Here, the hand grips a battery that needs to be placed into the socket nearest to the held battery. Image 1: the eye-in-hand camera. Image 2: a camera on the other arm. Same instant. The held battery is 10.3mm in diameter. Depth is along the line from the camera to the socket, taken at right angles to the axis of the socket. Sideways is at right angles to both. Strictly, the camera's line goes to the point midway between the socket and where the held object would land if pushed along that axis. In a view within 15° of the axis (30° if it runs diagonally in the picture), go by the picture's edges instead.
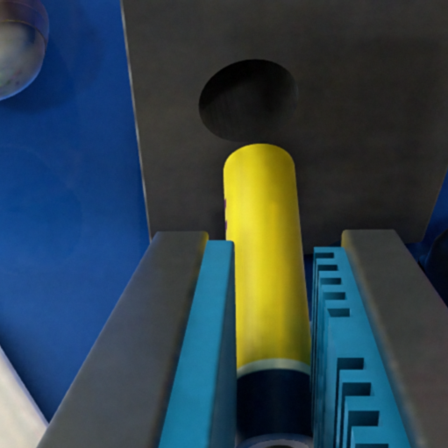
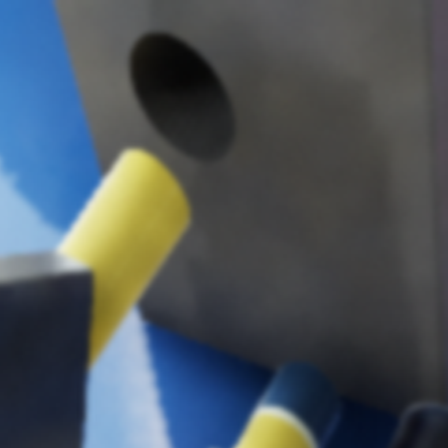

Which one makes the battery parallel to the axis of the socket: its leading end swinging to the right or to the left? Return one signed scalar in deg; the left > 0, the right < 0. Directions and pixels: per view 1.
7
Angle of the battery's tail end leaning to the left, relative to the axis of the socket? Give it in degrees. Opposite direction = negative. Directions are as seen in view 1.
7
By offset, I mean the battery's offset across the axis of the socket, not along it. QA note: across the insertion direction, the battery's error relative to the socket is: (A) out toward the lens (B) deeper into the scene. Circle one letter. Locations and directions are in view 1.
B
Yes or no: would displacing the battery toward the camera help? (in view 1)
Yes
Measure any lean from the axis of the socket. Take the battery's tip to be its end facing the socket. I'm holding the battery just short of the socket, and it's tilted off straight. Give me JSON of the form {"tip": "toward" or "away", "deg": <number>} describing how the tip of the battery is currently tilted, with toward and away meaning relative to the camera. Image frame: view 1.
{"tip": "toward", "deg": 3}
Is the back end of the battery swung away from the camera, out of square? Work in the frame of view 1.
Yes
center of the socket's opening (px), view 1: (248, 102)
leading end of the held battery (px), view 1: (258, 166)
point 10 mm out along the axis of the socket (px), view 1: (260, 150)
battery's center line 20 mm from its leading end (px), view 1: (266, 283)
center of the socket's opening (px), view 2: (182, 99)
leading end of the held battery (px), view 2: (157, 187)
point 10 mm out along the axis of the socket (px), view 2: (144, 161)
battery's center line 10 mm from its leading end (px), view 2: (113, 252)
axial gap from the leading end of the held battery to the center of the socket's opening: 8.9 mm
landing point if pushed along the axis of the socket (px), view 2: (191, 133)
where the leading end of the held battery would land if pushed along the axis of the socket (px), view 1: (249, 124)
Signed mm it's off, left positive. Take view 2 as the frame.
-2.7 mm
